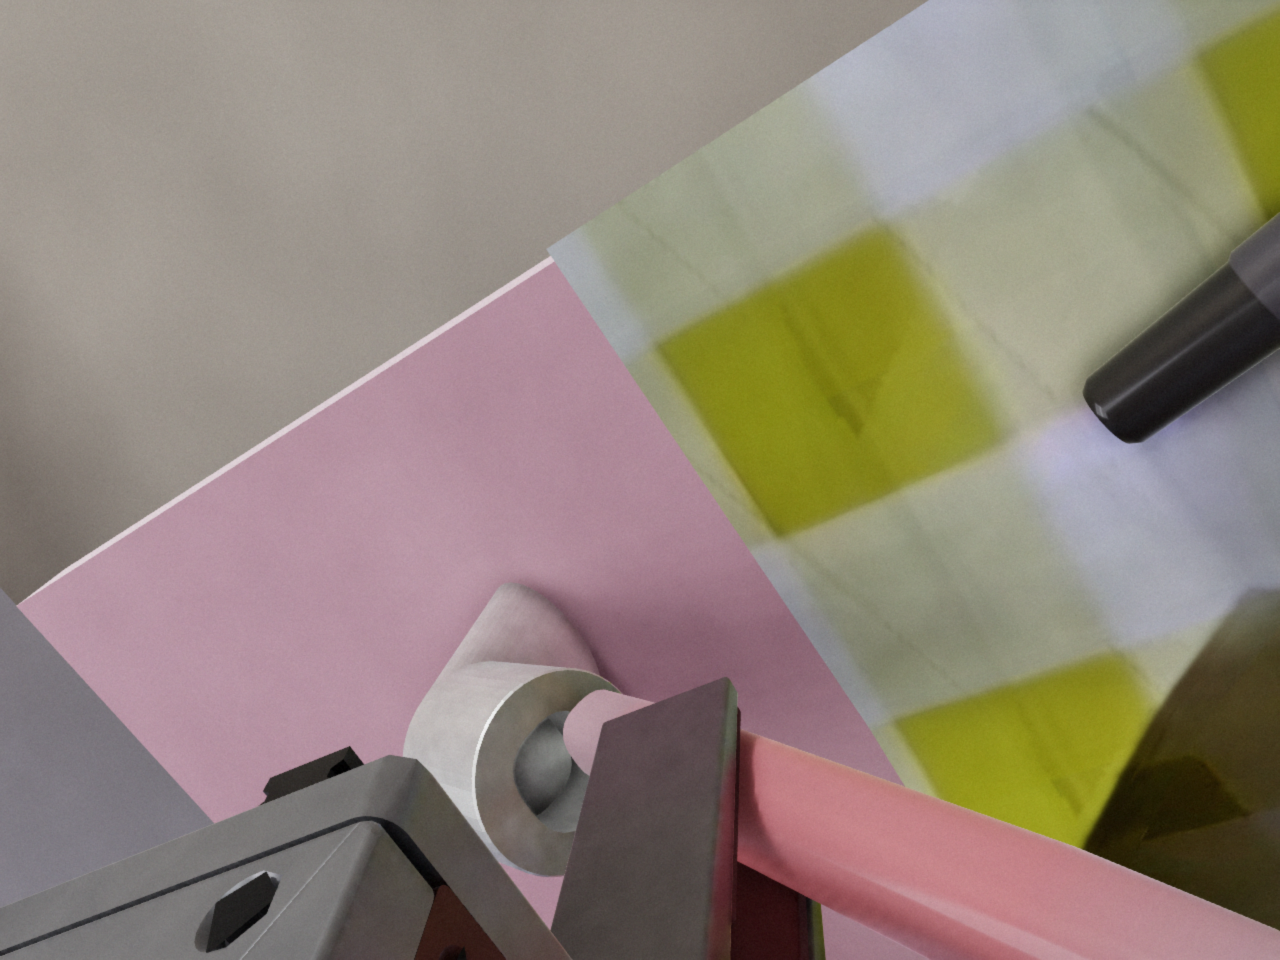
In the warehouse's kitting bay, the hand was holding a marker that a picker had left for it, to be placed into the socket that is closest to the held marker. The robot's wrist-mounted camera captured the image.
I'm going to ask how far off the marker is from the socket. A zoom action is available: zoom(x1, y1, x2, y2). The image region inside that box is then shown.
zoom(370, 510, 800, 940)
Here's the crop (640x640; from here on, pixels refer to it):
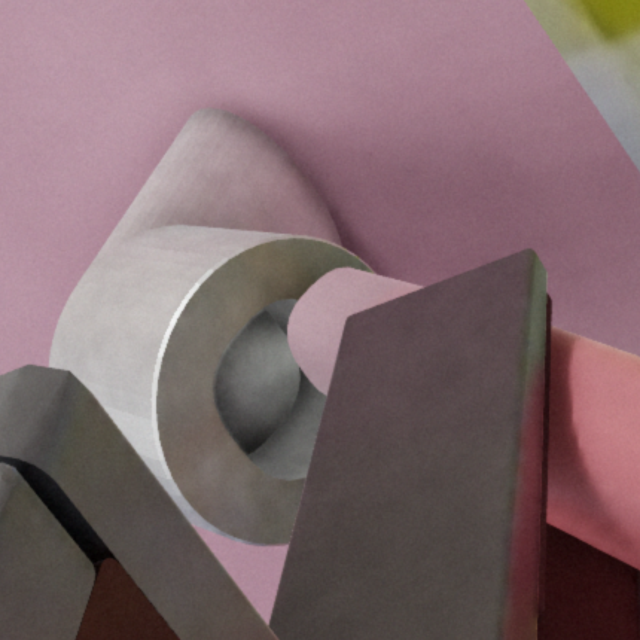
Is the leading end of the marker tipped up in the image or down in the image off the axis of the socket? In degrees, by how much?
up, 7 degrees
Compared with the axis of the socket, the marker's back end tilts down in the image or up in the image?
down
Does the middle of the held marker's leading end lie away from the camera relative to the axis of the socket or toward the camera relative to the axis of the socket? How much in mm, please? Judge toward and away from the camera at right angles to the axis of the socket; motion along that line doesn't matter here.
toward, 4 mm
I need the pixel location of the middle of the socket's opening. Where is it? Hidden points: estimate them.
(290, 389)
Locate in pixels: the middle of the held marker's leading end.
(337, 331)
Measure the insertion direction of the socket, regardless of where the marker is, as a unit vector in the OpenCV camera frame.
[-0.57, 0.09, 0.81]
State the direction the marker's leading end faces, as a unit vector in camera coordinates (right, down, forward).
[-0.55, -0.03, 0.84]
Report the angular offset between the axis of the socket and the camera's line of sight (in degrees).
32 degrees
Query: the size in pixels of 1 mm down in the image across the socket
7.9
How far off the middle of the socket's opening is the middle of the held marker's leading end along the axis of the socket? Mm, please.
14 mm
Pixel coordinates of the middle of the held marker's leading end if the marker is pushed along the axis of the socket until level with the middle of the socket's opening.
(281, 321)
